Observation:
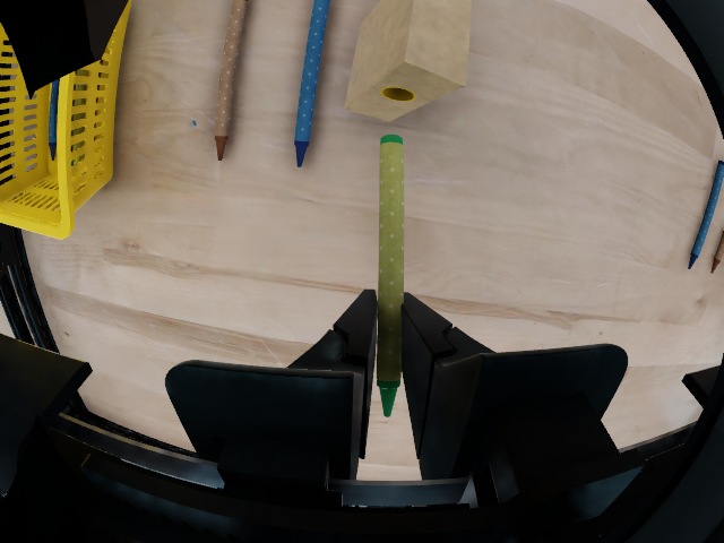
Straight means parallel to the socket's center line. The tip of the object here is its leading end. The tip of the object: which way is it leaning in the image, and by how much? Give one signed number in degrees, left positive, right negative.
8.4°
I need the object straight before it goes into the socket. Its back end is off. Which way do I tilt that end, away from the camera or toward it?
Away from the camera.
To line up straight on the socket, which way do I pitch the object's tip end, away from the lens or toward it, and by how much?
Toward the lens, 8.3°
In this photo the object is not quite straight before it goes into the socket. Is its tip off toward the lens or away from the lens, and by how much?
Away from the lens, 8.3°
